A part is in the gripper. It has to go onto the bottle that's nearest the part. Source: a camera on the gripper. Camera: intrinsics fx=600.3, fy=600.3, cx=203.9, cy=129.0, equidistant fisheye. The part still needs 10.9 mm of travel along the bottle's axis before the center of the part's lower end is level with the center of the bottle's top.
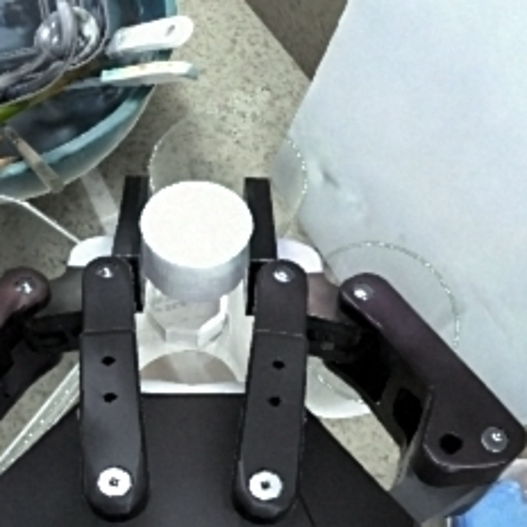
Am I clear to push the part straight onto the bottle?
Not yet. Tilt the part's rear end 11 degrees closer to the camera, pivoting on its bottom. Move the part 0.2 cm left and 0.8 cm closer to the camera. Then guide it straight on.
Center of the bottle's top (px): (187,296)
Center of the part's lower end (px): (195,258)
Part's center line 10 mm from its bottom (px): (196,237)
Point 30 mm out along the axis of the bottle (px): (188,253)
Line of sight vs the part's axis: 35 degrees
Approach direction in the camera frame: [-0.04, 0.60, 0.80]
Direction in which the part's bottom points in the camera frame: [-0.03, 0.74, 0.67]
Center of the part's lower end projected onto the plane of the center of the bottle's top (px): (194,273)
